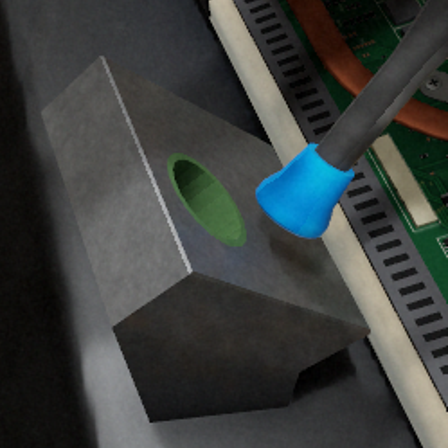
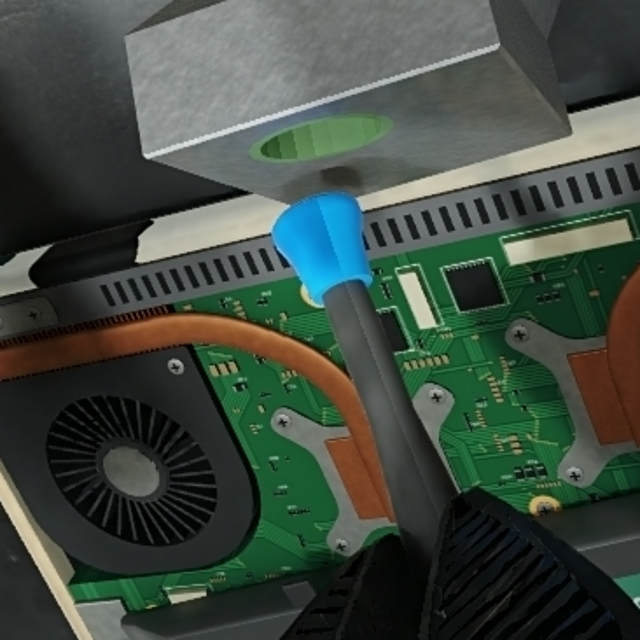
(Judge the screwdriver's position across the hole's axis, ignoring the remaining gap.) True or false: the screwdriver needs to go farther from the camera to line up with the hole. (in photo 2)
False

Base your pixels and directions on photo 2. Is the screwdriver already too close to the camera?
No

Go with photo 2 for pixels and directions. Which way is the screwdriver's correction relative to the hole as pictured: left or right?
Right

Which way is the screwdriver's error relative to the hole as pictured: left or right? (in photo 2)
Left

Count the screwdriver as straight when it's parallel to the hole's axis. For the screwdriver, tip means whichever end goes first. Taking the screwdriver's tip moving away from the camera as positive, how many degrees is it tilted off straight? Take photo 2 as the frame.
13°

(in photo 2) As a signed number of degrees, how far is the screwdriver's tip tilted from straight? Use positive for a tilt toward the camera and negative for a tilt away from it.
-13°

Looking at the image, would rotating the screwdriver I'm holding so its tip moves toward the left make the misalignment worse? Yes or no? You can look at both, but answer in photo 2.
Yes
